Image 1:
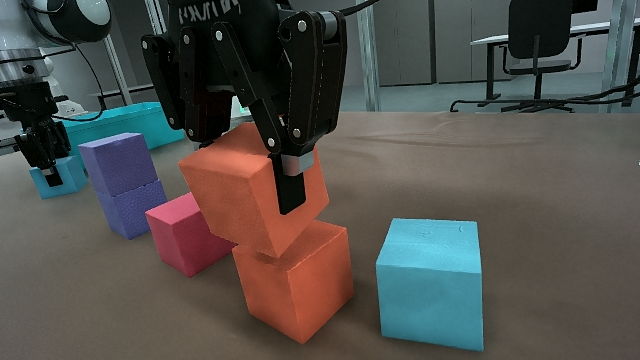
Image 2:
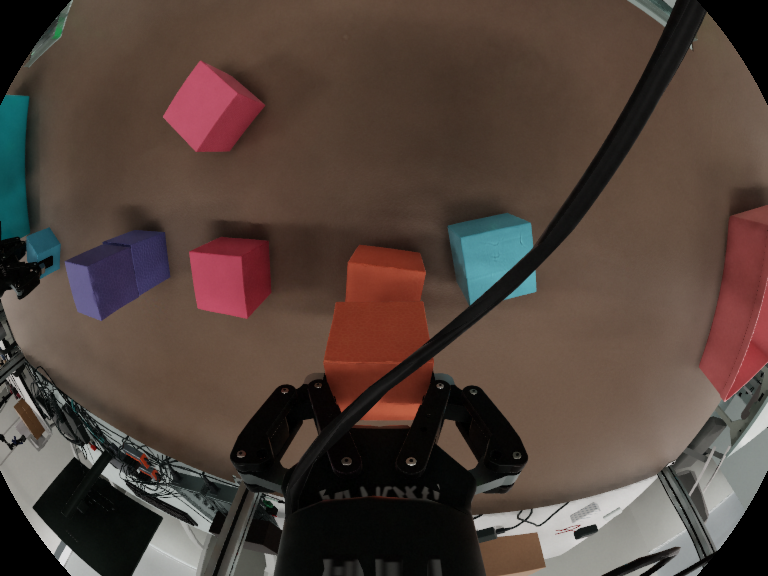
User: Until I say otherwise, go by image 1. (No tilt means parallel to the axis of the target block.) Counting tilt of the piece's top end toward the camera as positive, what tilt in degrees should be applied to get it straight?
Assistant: -9.5°

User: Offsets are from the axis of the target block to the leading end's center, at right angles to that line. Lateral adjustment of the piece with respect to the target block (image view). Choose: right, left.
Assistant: Right

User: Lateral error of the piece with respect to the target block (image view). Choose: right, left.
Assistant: Left

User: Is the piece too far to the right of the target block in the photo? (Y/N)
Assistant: N

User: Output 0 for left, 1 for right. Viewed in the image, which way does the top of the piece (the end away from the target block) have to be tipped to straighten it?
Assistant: 1

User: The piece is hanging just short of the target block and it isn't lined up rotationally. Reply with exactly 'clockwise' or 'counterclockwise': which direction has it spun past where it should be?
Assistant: counterclockwise

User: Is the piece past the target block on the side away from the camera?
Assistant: No
